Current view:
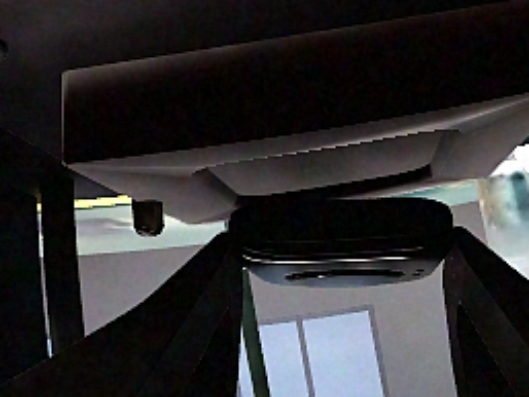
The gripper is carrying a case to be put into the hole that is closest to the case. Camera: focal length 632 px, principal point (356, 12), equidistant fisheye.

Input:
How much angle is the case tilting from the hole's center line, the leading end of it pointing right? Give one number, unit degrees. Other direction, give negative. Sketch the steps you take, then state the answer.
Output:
Leading end at (342, 224)
10 mm back along its center line: (344, 274)
If it were straight, that would be at (351, 274)
The difference has a component of 7.0 px left
At about 5.28 px/mm, that's 7.0 / 5.28 = 1.3 mm
Its back end leans asin(1.3 / 10) = 7° that way, so its leading end points right
Answer: +7

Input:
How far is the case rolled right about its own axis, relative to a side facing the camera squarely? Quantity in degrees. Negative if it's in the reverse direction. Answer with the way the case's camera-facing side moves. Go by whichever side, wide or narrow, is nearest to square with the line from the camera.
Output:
-2

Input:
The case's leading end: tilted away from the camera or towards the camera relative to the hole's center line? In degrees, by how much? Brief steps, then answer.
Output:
If it were straight, the case would be seen about 83° from end-on
It's seen about 78° from end-on
Its back end leans 83 - 78 = 5° towards the camera, so its leading end points away from the camera
Answer: away, 5°
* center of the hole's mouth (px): (331, 178)
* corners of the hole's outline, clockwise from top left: (179, 169), (469, 123), (435, 180), (239, 212)
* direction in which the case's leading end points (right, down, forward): [-0.04, -0.86, 0.51]
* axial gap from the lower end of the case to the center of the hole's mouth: 9.7 mm
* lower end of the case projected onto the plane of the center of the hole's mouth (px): (334, 176)
